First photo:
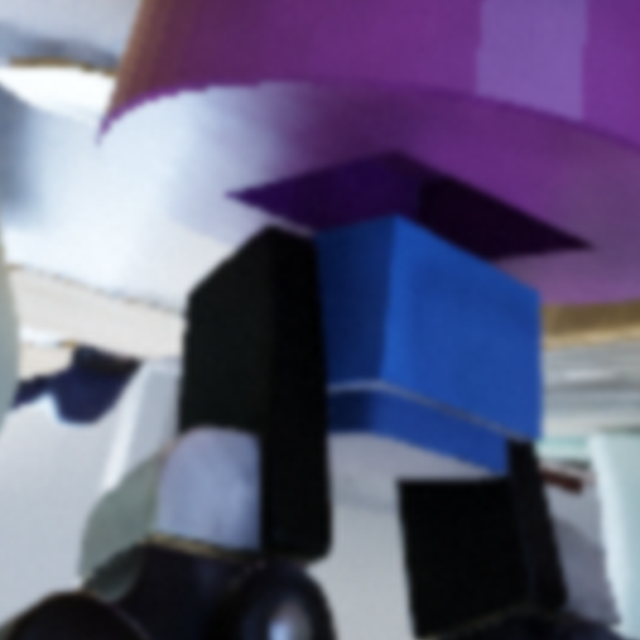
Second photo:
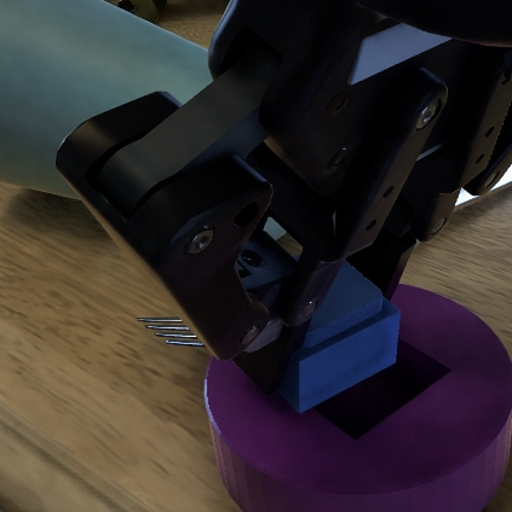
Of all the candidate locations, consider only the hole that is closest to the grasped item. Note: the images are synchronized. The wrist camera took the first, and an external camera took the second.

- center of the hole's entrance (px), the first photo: (404, 220)
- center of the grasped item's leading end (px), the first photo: (383, 272)
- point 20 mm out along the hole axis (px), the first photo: (382, 380)
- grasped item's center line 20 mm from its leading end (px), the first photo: (370, 426)
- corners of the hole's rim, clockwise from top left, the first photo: (221, 194), (396, 149), (601, 247), (409, 269)
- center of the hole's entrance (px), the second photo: (356, 370)
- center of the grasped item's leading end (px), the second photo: (313, 352)
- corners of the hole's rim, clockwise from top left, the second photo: (263, 371), (357, 311), (451, 370), (356, 441)
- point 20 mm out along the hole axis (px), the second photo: (353, 313)
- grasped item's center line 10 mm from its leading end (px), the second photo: (313, 325)
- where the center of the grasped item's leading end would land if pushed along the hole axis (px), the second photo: (314, 364)
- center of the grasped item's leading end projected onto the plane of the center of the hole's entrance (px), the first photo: (388, 242)
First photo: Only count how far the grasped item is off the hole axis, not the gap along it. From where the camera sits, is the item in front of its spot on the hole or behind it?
behind
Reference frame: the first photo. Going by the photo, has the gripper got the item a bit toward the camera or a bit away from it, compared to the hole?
A bit away from the camera, 11.9 mm.
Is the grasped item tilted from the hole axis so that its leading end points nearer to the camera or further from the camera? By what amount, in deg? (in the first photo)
further, 5 degrees
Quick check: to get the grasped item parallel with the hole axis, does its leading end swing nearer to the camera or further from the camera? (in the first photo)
nearer
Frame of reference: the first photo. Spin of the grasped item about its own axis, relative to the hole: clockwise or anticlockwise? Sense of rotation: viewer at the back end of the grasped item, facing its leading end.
clockwise
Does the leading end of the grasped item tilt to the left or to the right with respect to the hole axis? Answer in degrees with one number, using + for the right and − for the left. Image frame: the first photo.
-3
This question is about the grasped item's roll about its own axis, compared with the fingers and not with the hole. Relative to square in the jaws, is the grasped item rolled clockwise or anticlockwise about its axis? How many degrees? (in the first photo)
clockwise, 9 degrees
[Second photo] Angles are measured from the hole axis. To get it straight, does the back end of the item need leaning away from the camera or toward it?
Away from the camera
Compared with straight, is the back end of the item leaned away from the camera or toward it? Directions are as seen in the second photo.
Toward the camera
